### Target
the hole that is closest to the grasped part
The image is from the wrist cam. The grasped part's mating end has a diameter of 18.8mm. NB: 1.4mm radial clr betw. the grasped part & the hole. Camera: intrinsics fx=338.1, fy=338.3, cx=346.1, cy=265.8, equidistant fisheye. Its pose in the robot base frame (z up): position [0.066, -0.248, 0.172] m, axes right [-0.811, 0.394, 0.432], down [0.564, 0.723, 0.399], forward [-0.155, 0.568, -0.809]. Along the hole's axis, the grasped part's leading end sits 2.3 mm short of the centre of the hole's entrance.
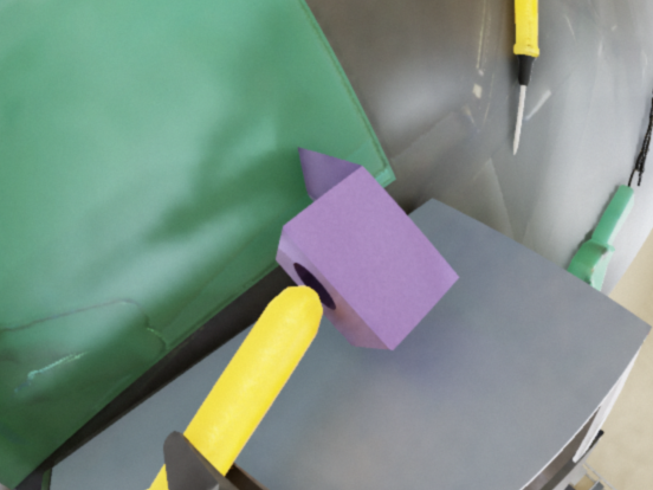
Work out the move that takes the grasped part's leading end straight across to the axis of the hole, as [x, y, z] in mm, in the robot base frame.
[0.1, -0.3, -0.3]
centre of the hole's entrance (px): (314, 286)
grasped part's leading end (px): (310, 292)
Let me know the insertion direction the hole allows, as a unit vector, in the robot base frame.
[-0.98, 0.00, -0.20]
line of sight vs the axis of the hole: 78.0°
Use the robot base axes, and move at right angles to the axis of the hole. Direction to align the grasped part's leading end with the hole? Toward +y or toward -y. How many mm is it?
0.3 mm -y
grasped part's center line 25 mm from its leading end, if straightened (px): (256, 340)
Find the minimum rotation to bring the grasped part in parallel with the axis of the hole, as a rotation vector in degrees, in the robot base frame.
[1, 15, -5]
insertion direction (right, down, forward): [0.71, -0.63, 0.32]
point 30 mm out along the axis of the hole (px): (249, 344)
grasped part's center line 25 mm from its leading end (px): (269, 351)
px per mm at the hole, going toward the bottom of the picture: 2.9
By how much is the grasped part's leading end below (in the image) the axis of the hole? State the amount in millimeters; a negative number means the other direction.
+0.5
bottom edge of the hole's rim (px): (335, 310)
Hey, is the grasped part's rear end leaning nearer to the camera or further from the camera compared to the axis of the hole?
nearer
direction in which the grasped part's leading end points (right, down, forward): [0.49, -0.74, 0.46]
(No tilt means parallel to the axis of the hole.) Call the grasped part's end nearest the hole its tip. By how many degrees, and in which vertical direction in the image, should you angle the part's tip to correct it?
12.7° down
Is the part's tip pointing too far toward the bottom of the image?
No
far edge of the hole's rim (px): (309, 290)
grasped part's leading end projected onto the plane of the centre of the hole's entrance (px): (315, 287)
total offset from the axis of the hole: 0.5 mm
